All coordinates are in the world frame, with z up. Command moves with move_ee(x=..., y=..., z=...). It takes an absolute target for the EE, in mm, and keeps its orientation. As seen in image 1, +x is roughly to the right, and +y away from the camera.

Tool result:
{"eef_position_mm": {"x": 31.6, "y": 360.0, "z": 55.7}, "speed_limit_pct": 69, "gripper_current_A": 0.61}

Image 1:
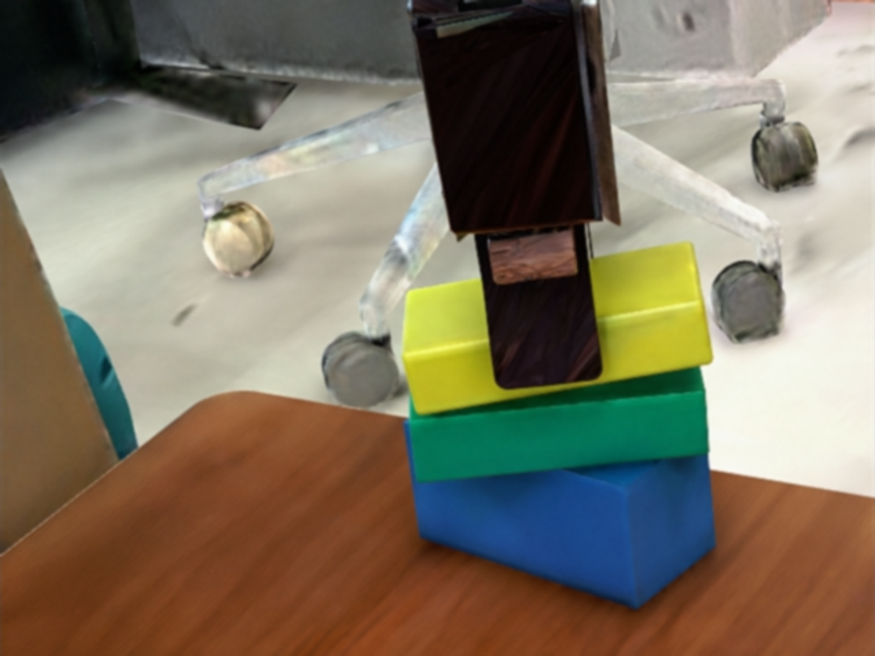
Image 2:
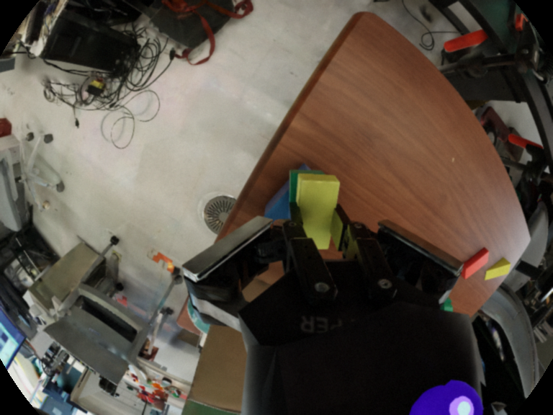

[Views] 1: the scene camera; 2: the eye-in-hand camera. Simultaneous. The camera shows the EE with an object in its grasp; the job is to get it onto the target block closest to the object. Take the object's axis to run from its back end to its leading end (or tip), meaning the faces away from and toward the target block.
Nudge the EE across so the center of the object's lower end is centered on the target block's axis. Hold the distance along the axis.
move_ee(x=29.4, y=364.7, z=55.7)
